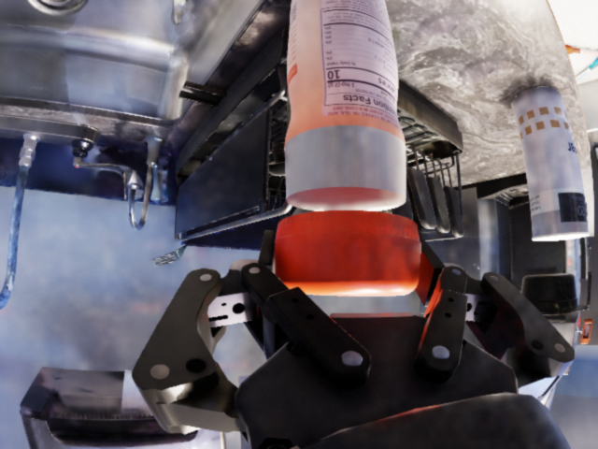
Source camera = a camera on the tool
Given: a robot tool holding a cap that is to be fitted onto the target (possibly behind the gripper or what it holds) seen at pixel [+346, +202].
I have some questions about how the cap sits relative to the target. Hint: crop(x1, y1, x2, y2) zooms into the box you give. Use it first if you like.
crop(200, 50, 480, 330)
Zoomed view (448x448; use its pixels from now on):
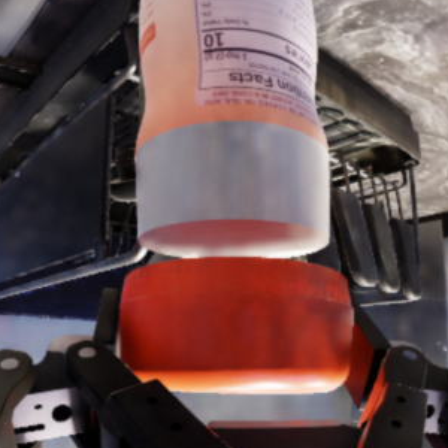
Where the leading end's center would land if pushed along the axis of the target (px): (235, 238)
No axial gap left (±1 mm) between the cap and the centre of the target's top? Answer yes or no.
No
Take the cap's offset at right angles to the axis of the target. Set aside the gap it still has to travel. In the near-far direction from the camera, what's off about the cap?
It's too near the camera.
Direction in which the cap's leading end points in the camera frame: [0.04, -0.98, 0.21]
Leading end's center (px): (235, 284)
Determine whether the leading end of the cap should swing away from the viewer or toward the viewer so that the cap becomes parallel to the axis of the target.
Toward
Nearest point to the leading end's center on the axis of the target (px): (233, 287)
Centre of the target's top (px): (233, 244)
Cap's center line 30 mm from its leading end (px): (234, 377)
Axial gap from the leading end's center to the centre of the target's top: 15 mm
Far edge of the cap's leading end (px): (235, 302)
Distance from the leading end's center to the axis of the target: 9 mm
